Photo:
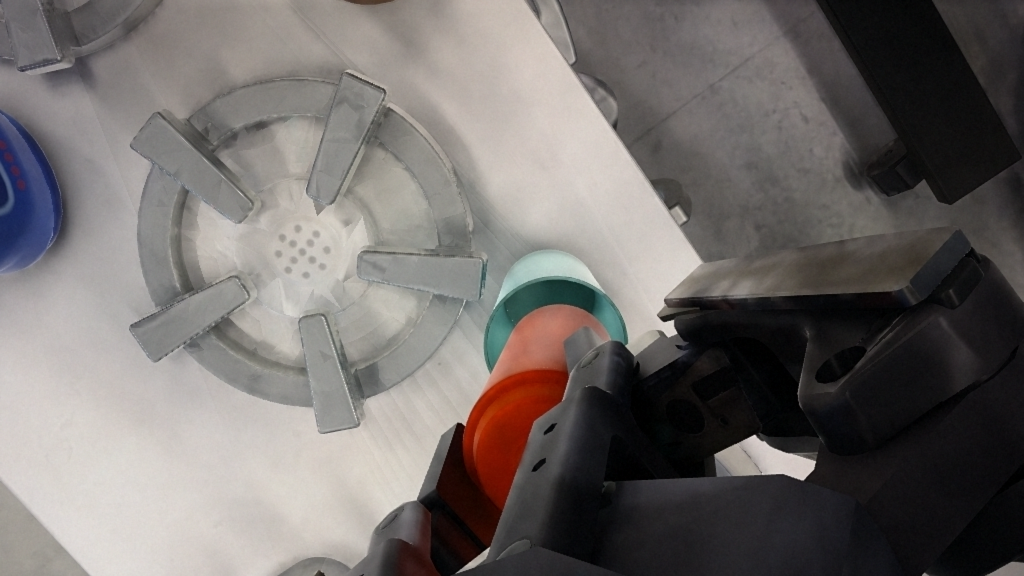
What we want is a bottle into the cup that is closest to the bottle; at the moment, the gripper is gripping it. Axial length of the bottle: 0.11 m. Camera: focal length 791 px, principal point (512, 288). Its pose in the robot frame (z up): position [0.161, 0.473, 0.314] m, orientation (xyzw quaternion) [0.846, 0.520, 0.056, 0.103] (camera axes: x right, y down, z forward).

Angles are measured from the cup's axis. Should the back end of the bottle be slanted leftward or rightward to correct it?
It should be slanted rightward.
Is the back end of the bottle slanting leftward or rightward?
It slants leftward.
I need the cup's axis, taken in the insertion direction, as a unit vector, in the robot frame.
[0.00, 0.00, -1.00]
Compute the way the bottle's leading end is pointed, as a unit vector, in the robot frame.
[0.12, 0.04, -0.99]
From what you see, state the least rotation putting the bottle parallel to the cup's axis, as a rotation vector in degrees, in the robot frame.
[-2, 7, 0]
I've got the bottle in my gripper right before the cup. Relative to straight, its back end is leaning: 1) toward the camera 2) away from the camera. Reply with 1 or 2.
1
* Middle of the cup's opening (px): (555, 346)
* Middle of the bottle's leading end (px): (559, 356)
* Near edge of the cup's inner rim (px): (546, 280)
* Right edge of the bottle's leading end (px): (613, 350)
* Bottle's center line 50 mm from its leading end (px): (552, 403)
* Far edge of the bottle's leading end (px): (566, 408)
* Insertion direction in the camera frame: [0.01, -0.23, 0.97]
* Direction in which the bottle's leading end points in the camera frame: [0.10, -0.15, 0.98]
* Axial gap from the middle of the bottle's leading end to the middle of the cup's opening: 11 mm
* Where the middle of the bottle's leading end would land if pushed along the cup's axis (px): (558, 346)
